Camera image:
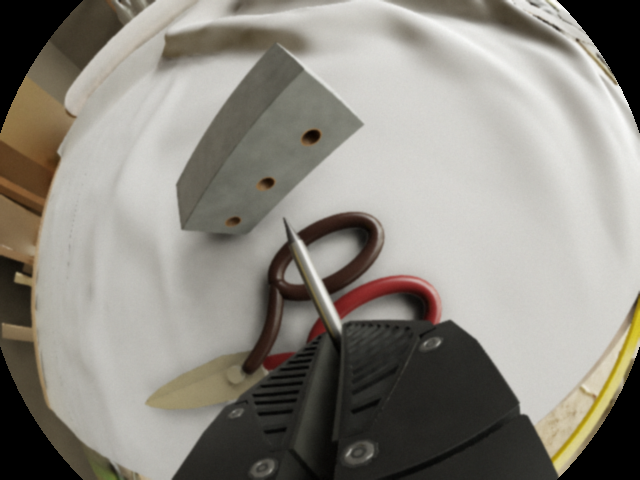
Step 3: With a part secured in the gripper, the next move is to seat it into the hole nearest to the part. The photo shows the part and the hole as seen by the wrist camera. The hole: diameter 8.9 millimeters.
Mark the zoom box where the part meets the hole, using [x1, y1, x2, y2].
[210, 130, 350, 270]
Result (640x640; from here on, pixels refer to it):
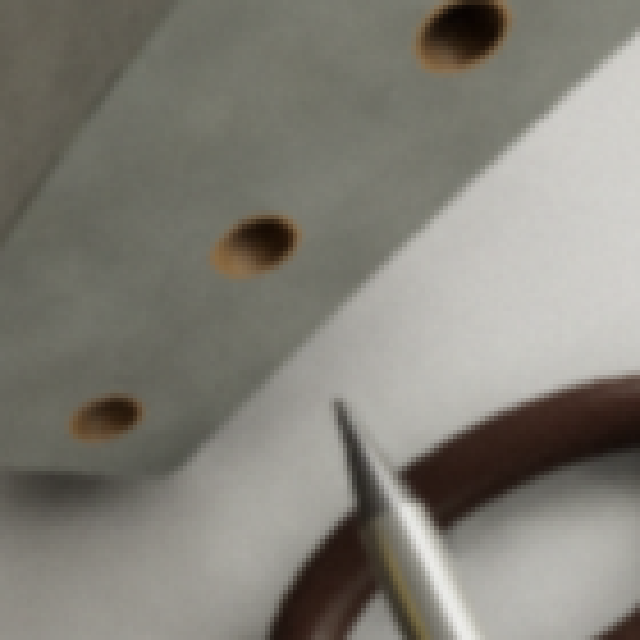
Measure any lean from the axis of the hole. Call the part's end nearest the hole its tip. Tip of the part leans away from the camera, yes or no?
No
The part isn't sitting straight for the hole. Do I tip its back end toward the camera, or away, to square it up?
Toward
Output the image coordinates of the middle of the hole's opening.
(256, 247)
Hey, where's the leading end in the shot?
(337, 397)
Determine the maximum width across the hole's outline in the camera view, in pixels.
82
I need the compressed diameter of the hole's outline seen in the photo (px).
49
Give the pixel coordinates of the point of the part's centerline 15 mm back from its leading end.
(396, 529)
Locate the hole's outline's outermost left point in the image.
(218, 263)
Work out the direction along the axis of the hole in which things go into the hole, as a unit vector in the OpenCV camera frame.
[-0.41, -0.85, 0.34]
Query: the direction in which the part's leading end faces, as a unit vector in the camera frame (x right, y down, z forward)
[-0.42, -0.87, 0.26]
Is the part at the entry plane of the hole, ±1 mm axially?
no
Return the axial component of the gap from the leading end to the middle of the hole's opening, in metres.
0.0214
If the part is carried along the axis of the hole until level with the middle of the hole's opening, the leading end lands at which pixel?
(272, 240)
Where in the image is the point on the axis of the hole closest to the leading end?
(320, 404)
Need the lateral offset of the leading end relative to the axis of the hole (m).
0.0019
